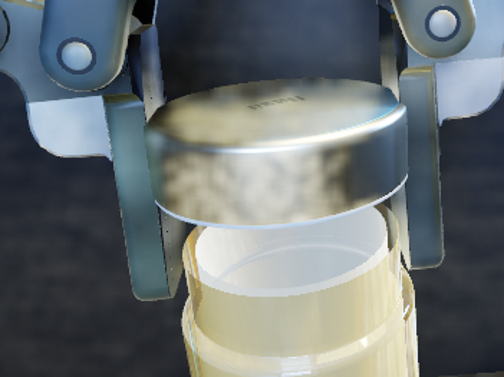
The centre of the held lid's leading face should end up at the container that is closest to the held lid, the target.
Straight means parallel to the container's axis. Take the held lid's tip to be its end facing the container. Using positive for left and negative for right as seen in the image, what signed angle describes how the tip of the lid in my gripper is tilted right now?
2°
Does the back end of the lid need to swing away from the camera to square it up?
No
